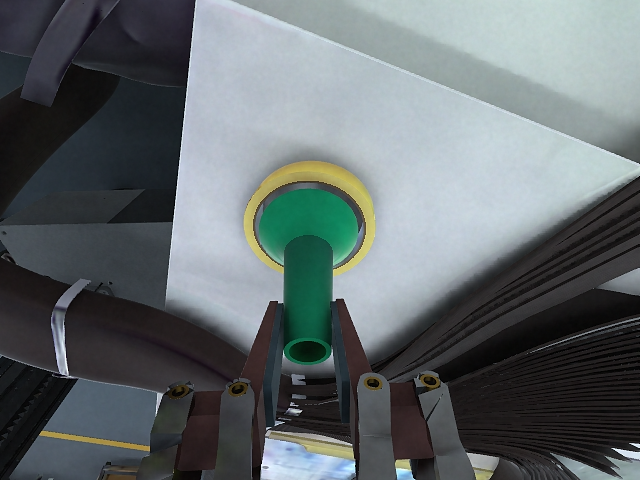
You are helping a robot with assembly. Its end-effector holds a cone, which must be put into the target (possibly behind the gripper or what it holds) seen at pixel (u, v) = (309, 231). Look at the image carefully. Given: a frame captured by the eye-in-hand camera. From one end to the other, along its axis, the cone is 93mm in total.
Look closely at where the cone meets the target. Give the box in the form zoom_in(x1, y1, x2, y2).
zoom_in(160, 150, 440, 430)
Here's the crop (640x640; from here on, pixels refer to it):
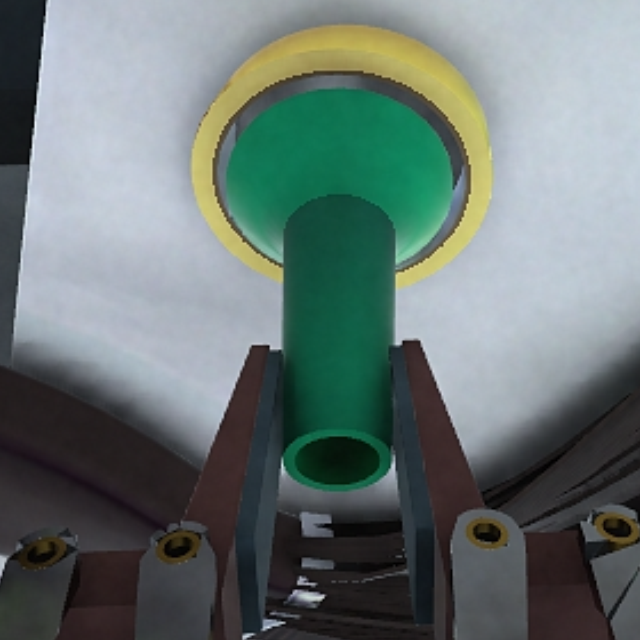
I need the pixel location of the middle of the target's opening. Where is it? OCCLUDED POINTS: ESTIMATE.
(341, 187)
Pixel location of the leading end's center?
(339, 187)
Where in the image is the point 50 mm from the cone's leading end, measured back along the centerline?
(337, 305)
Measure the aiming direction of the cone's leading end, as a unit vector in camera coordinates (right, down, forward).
[-0.02, -0.62, 0.79]
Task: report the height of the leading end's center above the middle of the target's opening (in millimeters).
7.7 mm
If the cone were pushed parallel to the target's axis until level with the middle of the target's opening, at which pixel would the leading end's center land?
(340, 175)
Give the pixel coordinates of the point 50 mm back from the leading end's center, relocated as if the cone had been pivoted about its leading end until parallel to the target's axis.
(332, 293)
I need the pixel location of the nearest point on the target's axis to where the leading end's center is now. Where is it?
(340, 200)
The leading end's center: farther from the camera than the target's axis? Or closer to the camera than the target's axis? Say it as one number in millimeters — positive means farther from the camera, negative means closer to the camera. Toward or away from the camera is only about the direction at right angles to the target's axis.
-4.5
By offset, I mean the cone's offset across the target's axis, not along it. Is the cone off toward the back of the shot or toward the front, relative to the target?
Toward the front
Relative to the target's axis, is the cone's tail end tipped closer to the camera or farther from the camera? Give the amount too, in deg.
farther, 5 degrees
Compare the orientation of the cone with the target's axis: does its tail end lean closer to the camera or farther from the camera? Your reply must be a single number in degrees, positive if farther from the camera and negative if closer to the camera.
5
